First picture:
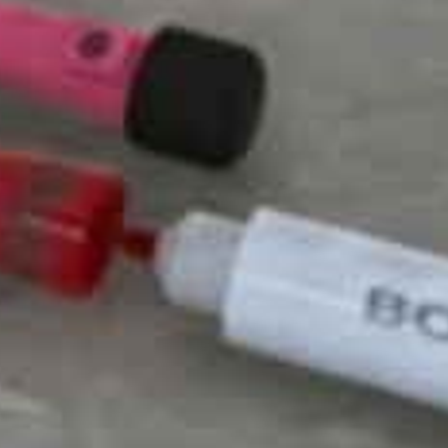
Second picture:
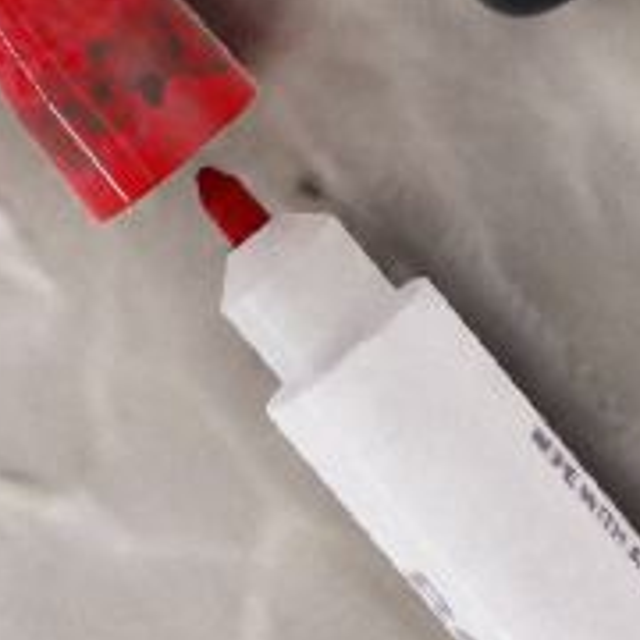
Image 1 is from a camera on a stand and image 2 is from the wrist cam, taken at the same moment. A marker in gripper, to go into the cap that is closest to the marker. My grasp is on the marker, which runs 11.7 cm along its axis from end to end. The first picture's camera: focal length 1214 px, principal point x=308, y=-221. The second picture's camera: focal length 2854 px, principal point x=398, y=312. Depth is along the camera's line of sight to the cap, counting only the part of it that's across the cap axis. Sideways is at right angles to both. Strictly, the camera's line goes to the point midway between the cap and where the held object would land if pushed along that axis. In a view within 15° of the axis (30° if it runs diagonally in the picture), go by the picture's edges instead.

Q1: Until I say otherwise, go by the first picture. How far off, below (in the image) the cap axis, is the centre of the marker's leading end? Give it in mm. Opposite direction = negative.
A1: -0.6
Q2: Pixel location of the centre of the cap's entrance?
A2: x=102, y=238
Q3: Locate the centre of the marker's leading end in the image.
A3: x=115, y=237
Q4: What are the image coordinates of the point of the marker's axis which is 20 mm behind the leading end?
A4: x=287, y=286
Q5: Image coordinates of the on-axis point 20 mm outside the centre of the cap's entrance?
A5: x=273, y=293
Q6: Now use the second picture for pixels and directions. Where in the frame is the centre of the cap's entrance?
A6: x=180, y=158
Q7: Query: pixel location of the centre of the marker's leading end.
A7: x=199, y=168
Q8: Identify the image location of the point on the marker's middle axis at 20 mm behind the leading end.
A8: x=392, y=400
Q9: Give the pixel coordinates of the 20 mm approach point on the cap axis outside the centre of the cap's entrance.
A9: x=373, y=388
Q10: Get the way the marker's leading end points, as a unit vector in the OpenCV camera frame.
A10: [-0.63, -0.76, -0.13]
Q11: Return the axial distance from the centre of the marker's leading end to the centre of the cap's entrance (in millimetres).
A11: 1.3 mm
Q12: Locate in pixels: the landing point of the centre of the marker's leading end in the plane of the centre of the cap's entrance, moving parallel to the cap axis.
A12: x=187, y=153
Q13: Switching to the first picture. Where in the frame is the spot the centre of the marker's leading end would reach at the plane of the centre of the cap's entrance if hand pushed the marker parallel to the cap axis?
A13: x=105, y=233
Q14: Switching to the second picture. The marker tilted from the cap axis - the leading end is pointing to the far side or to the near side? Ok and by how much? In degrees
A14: far side, 2 deg
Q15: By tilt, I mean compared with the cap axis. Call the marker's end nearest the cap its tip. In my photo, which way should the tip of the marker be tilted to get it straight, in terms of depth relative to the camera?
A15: Toward the camera
